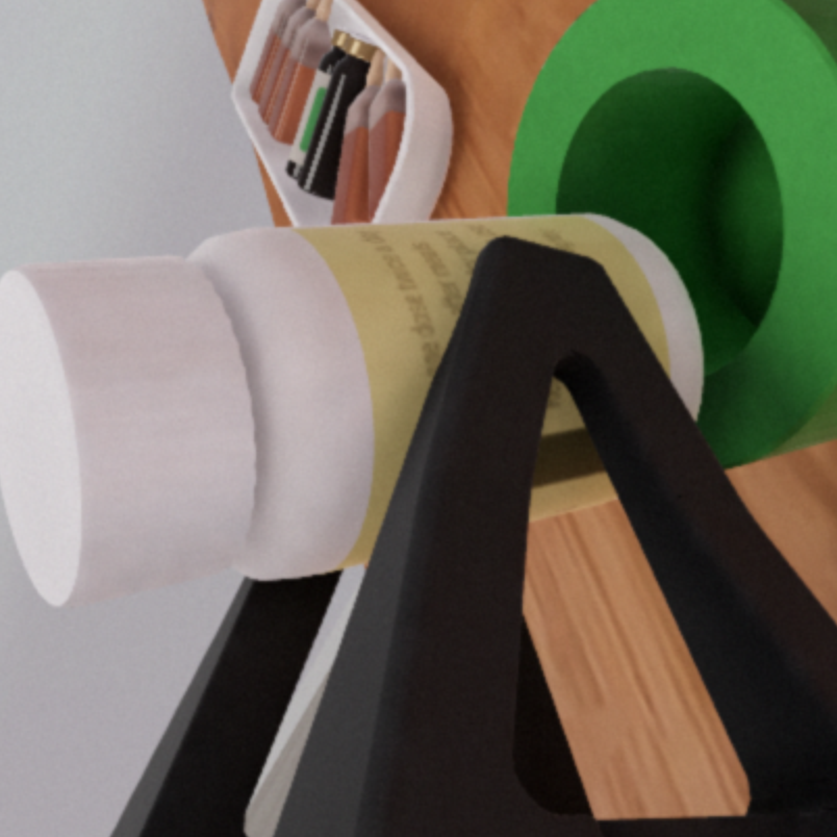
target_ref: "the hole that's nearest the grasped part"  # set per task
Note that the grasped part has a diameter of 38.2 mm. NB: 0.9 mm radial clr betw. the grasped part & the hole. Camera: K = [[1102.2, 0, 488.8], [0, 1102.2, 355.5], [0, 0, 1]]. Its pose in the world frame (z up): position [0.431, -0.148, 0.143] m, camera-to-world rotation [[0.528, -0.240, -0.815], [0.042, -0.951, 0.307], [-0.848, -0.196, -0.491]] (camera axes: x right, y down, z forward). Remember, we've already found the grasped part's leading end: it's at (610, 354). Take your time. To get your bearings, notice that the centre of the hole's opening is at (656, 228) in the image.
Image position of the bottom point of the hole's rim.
(675, 383)

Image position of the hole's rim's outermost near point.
(782, 204)

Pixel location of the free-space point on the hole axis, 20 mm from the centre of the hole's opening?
(535, 238)

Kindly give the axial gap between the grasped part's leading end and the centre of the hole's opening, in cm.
0.1 cm

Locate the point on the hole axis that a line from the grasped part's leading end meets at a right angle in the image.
(648, 229)

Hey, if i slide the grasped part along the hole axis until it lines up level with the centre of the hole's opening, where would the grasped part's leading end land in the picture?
(618, 352)

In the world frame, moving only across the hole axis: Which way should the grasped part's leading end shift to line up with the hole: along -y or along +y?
+y

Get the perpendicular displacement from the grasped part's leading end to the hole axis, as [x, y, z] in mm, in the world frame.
[12.9, 12.6, 4.0]

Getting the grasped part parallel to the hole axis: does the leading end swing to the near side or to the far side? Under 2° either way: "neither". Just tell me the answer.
neither

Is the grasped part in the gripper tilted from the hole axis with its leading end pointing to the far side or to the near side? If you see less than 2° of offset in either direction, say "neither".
neither

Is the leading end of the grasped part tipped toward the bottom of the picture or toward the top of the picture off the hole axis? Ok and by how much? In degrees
Down, 1°

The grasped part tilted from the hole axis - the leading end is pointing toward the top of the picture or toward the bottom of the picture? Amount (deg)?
Down, 1°

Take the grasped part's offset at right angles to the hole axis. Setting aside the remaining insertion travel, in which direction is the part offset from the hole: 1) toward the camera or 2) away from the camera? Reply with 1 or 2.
2

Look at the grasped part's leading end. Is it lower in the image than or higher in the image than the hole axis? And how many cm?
Lower, 1.6 cm

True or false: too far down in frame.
True

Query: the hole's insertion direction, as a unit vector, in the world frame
[-0.03, 0.33, -0.94]

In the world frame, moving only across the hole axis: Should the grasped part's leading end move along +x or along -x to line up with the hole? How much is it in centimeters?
+x, 1.3 cm
